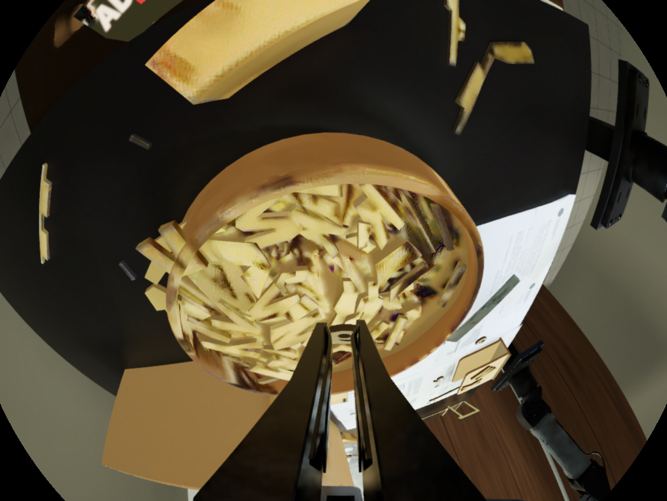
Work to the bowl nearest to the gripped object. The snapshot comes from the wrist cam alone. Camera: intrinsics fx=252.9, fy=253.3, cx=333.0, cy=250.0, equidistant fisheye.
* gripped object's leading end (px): (343, 331)
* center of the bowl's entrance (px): (339, 336)
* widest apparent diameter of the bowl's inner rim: 307 px
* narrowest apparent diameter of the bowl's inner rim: 203 px
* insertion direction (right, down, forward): [-0.19, -0.59, 0.79]
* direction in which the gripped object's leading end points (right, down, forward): [0.02, -0.78, 0.63]
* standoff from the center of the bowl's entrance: 5.7 mm
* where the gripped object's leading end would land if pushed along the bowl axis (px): (340, 320)

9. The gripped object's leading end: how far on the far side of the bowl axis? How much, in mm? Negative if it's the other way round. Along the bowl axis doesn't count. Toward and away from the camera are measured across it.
-11.7

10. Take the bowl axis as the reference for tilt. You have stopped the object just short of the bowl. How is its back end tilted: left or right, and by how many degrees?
Left, 14°

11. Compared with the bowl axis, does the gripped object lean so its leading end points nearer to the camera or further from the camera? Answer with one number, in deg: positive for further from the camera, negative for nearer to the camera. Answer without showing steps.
-13

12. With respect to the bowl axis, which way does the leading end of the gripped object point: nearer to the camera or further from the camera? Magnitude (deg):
13° nearer
